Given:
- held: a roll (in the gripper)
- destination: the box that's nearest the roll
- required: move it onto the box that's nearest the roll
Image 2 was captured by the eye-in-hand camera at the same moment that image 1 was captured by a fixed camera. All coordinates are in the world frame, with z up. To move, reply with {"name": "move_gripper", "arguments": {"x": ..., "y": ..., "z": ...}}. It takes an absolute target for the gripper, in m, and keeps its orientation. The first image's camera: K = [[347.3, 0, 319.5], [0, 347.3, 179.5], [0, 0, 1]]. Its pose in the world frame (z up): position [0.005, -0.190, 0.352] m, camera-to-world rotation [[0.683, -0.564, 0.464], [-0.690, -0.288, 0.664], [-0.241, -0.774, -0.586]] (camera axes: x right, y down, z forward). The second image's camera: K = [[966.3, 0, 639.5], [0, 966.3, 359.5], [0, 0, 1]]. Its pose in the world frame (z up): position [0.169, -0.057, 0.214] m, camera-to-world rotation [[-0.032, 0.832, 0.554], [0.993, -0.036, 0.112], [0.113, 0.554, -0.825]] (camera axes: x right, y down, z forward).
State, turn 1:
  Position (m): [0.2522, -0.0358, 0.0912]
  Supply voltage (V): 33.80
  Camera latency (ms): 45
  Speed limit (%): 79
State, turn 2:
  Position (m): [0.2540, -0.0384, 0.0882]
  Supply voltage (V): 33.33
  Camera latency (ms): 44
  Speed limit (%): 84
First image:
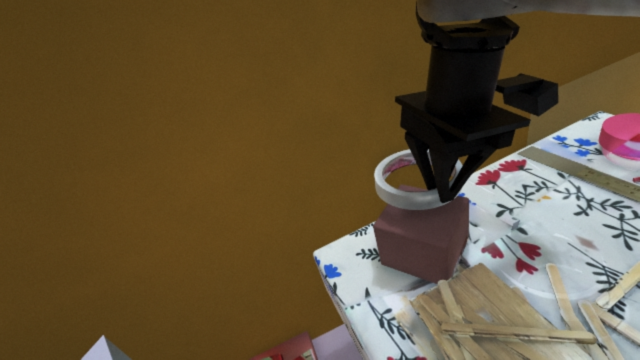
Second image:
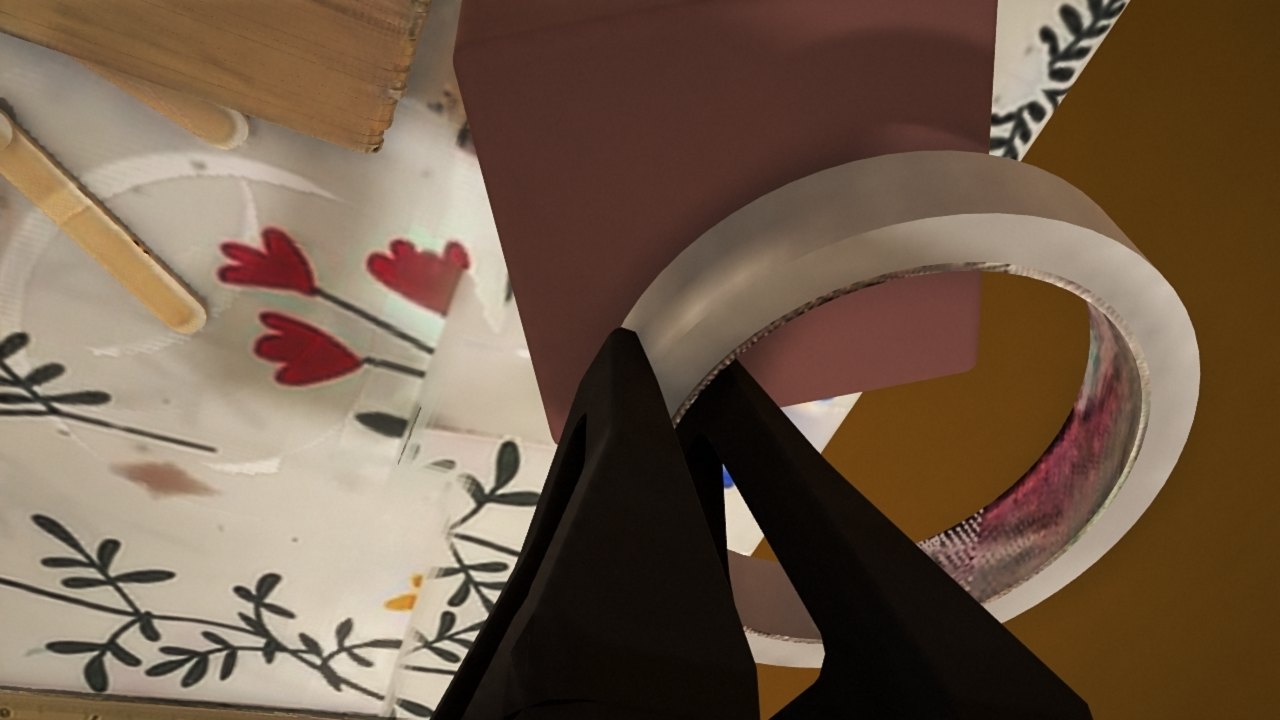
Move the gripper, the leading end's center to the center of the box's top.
{"name": "move_gripper", "arguments": {"x": 0.2262, "y": -0.0585, "z": 0.0750}}
